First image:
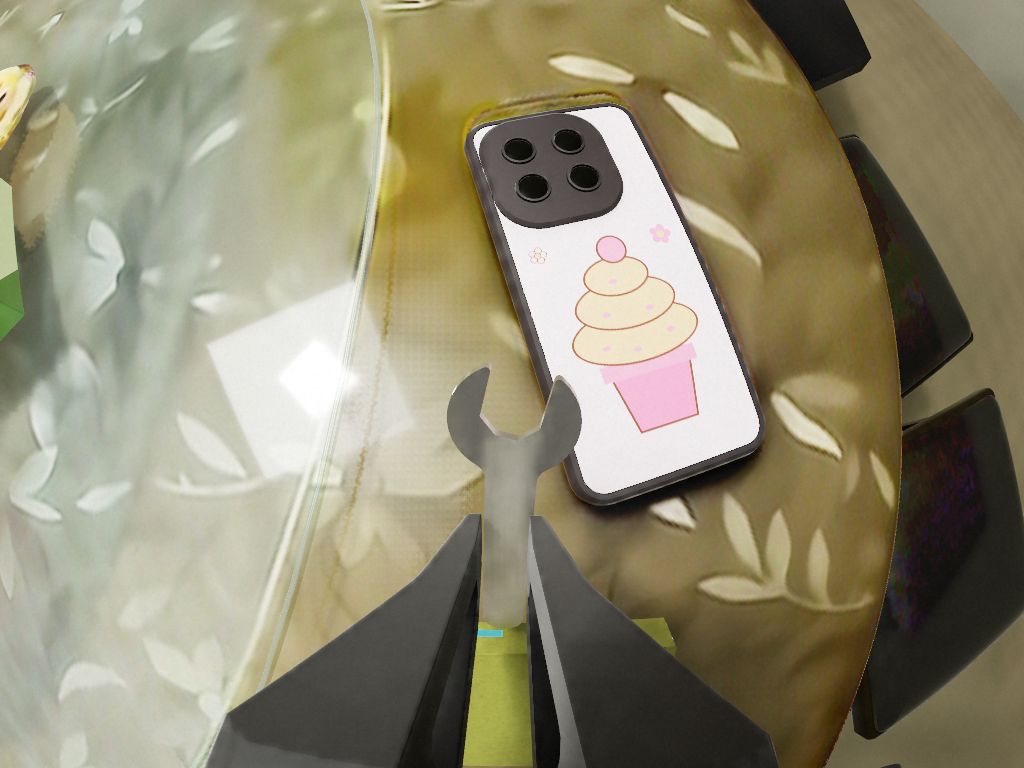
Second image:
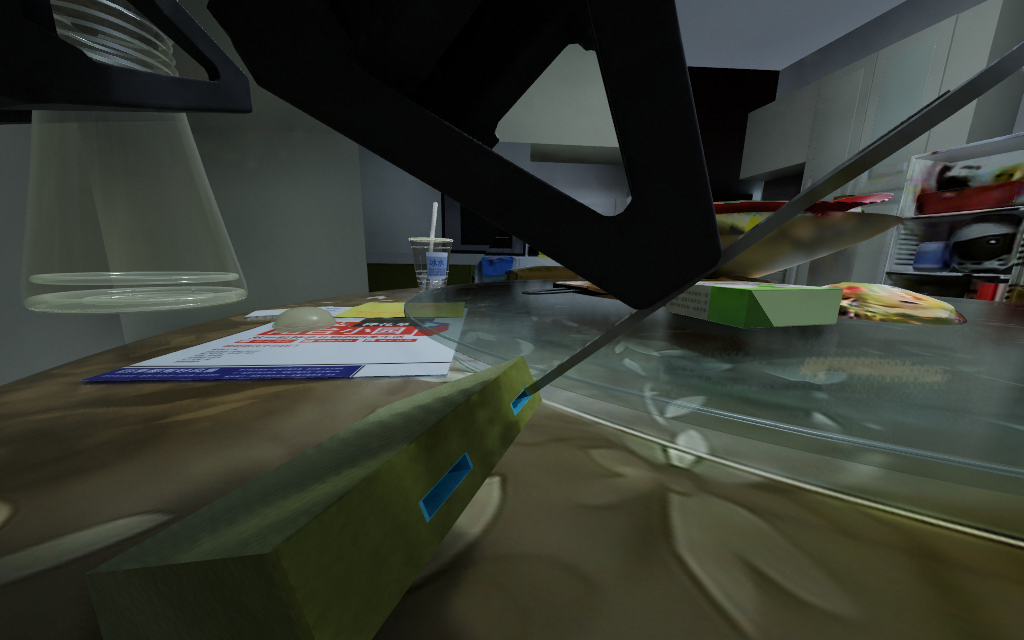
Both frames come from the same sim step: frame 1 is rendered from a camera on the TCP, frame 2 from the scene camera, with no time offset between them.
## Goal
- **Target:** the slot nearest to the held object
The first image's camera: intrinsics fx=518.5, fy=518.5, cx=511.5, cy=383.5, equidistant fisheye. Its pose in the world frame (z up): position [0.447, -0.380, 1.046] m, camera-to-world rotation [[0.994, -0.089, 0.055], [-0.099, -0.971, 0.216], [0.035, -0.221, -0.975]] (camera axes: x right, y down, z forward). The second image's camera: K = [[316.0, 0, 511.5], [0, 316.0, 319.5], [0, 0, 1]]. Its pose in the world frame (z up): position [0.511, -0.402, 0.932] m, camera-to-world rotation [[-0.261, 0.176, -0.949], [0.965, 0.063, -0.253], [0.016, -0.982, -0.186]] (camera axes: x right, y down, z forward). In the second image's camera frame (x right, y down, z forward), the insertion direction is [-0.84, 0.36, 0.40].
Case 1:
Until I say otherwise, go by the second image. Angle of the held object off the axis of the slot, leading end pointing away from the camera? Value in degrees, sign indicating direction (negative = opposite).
5
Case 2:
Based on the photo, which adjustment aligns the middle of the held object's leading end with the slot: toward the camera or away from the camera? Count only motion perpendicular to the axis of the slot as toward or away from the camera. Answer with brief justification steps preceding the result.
The second image: leading end at (528, 390), slot at (522, 399)
The first image: leading end at (502, 625), slot at (480, 633)
Let g be the gap along the axis, d the offset away from the second image's camera, and s the offset downward in the second image
s ≈ -1.4 mm
In the second image it looks 1.9 mm out along the axis: 0.89 g + 0.45 d = 1.9
In the first image it looks 6.1 mm across the axis (right is positive): -0.96 d + 0.29 s = 6.1
Solving: g = 5.6 mm, d = -6.8 mm
=> Away
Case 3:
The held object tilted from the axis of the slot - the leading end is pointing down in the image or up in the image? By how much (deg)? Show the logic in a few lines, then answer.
Leading end at (528, 390)
50 mm back along its center line: (754, 234)
If it were straight, that would be at (799, 306)
The difference has a component of 81.4 px up in the image
At about 6.35 px/mm, that's 81.4 / 6.35 = 12.8 mm
Its tail end leans asin(12.8 / 50) = 15° that way, so its leading end points down in the image
=> Down, 15°
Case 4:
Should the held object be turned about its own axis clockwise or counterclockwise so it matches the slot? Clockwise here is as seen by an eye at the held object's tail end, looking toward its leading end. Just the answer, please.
Counterclockwise
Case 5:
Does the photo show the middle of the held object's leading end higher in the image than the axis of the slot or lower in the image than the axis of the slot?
Higher
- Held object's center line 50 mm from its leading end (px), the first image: (509, 489)
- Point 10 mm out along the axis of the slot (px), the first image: (480, 606)
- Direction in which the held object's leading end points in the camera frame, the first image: [-0.04, 0.87, 0.48]
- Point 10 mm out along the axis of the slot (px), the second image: (558, 388)
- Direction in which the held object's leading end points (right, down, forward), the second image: [-0.70, 0.59, 0.40]
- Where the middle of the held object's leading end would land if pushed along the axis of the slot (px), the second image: (507, 397)
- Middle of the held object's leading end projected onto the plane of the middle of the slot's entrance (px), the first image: (502, 640)
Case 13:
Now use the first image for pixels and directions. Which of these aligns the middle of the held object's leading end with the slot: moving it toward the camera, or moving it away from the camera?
Away
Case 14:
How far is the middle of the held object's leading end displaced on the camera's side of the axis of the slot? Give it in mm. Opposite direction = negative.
3.2
